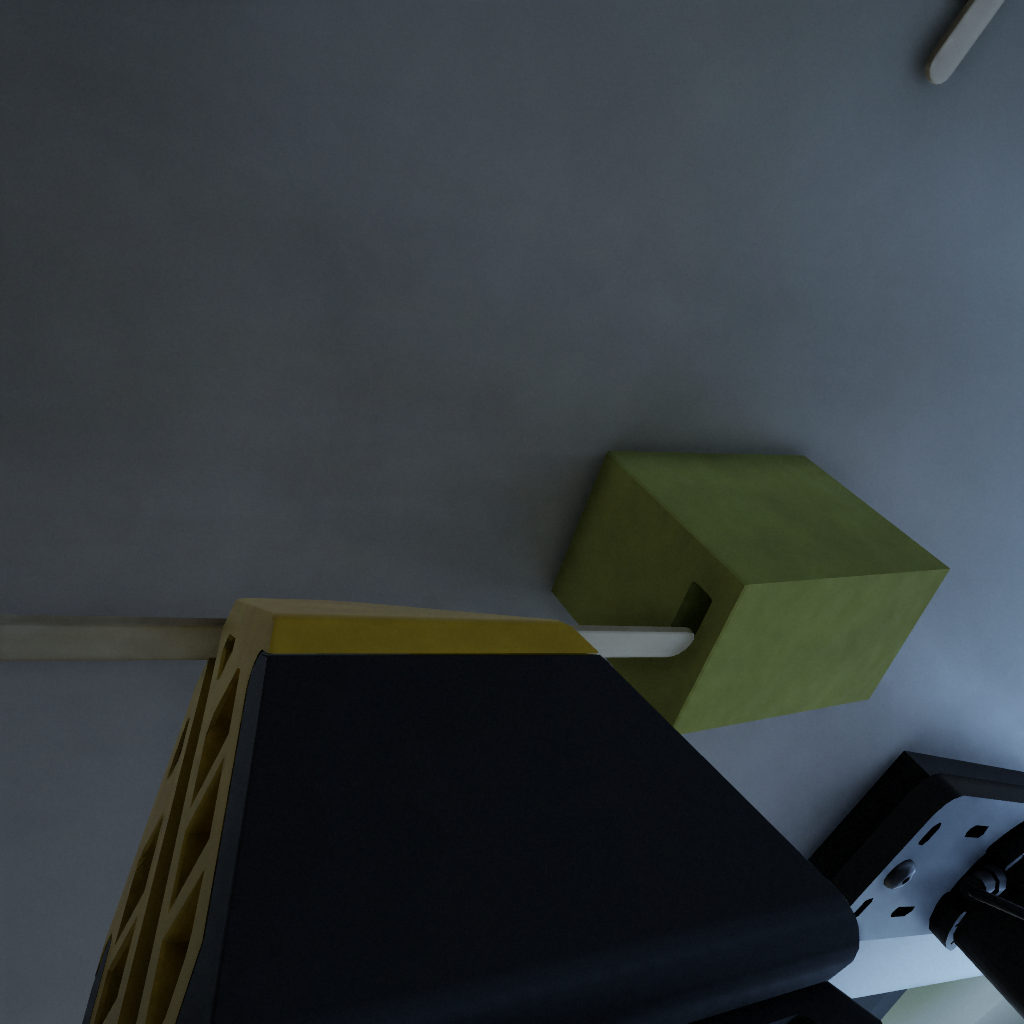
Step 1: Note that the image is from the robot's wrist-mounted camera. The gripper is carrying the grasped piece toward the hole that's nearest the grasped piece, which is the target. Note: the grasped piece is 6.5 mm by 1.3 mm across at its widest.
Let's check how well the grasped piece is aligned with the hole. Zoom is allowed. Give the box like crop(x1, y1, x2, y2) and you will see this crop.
crop(550, 520, 770, 740)
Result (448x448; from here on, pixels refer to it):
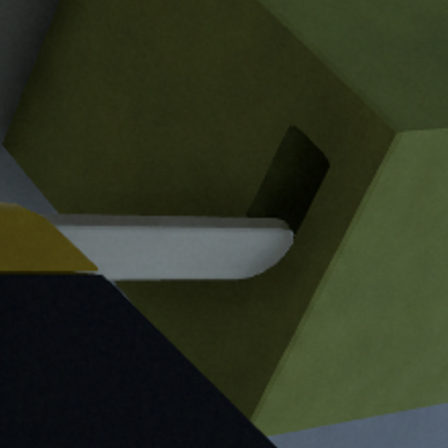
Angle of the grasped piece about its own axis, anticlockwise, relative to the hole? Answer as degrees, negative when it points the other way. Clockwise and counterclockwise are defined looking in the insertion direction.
-10
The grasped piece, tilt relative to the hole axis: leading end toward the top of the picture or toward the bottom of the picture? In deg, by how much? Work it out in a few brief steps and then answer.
Leading end at [282, 249]
10 mm back along its center line: [194, 248]
If it were straight, that would be at [190, 260]
The difference has a component of 11.0 px toward the top of the picture
At about 12.74 px/mm, that's 11.0 / 12.74 = 0.9 mm
Its rear end leans asin(0.9 / 10) = 5° that way, so its leading end points toward the bottom of the picture
Answer: 5° down
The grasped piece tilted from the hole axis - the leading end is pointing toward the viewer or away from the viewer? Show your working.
Leading end at [282, 249]
10 mm back along its center line: [194, 248]
If it were straight, that would be at [190, 260]
The difference has a component of 5.2 px toward the viewer
At about 8.32 px/mm, that's 5.2 / 8.32 = 0.6 mm
Its rear end leans asin(0.6 / 10) = 3° that way, so its leading end points away from the viewer
Answer: away
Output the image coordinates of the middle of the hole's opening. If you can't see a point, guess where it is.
[286, 192]
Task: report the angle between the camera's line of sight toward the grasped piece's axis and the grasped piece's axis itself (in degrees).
43
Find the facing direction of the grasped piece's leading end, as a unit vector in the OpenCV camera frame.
[0.80, 0.08, 0.60]
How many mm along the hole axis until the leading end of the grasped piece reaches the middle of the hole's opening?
1.2 mm
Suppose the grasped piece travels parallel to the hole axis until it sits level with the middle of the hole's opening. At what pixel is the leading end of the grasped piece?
[293, 247]
